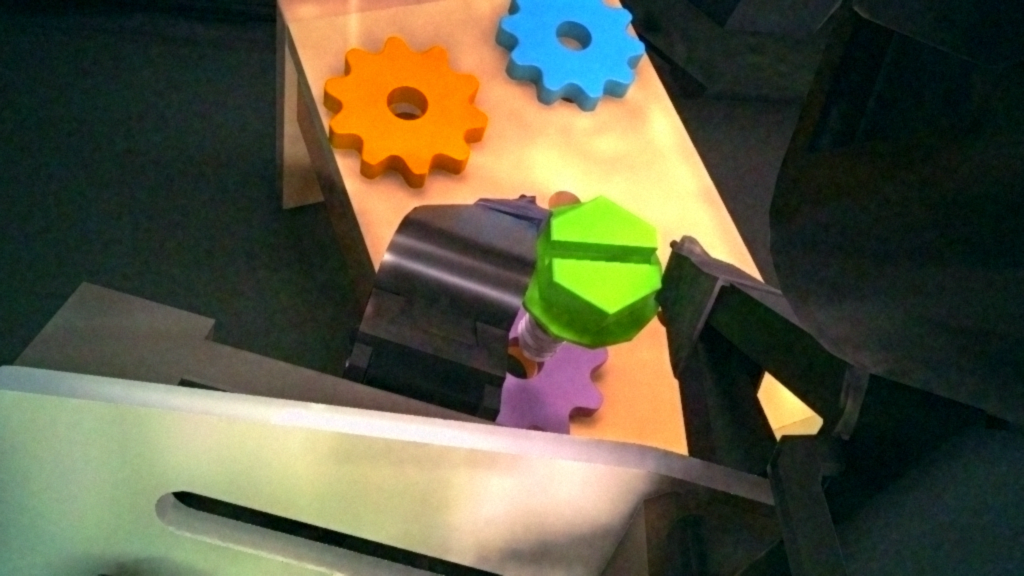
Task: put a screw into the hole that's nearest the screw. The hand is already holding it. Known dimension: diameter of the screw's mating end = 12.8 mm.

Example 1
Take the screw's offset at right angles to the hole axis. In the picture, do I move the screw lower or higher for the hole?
Move it higher in the picture.

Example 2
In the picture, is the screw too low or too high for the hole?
It's too low in the picture.

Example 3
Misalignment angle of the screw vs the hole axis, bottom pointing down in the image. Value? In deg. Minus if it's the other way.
-4

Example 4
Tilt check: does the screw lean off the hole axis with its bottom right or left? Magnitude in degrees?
1° left
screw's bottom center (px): [537, 342]
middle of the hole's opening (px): [522, 357]
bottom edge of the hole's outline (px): [522, 378]
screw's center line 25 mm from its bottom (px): [563, 310]
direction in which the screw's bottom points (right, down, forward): [-0.23, 0.36, 0.90]
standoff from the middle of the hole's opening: 23.7 mm
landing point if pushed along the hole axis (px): [517, 372]
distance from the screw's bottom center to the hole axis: 5.2 mm
